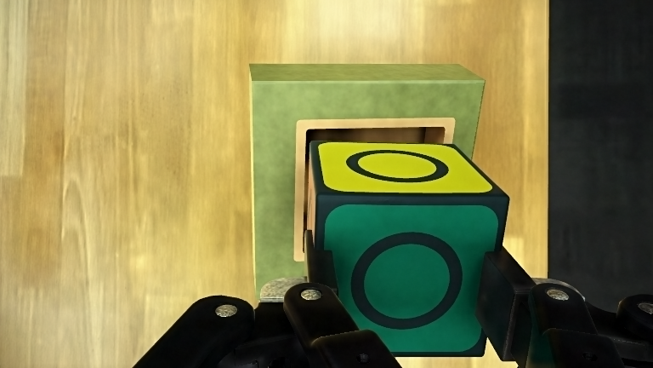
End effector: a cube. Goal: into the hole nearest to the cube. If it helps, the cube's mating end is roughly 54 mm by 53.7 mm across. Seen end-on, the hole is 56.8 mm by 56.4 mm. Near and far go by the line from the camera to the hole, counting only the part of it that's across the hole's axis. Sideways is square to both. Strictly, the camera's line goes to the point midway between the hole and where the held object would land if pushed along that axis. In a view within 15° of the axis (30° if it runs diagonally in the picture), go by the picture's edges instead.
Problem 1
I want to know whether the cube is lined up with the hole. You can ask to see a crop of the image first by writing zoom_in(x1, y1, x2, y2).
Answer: zoom_in(160, 48, 480, 368)
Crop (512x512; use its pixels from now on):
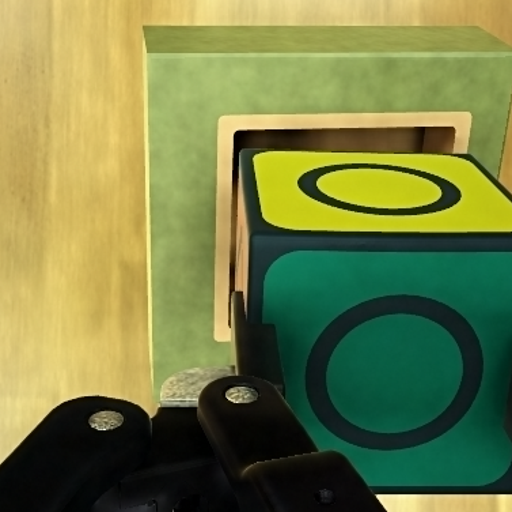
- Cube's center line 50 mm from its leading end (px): (389, 361)
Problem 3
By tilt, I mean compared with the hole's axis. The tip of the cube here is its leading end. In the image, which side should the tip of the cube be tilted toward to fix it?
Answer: Left
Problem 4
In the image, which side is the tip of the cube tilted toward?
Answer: Right
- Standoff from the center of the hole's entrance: 19 mm
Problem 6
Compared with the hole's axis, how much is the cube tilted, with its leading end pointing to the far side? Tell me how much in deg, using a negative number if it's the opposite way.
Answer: 8
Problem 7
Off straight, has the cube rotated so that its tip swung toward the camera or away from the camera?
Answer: Away from the camera
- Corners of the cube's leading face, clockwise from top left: (238, 147), (473, 152), (448, 358), (232, 357)
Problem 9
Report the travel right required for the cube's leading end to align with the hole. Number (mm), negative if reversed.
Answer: 1
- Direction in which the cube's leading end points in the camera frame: [-0.06, -0.34, 0.94]
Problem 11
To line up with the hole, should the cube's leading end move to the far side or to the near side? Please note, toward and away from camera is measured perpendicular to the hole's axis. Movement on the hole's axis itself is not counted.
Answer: Far side
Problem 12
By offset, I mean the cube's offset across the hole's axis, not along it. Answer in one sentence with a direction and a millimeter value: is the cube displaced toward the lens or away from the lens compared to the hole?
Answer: It is displaced 3 mm toward the lens.
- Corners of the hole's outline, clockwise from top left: (233, 130), (457, 125), (429, 318), (227, 329)
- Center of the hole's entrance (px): (338, 231)
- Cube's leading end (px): (349, 258)
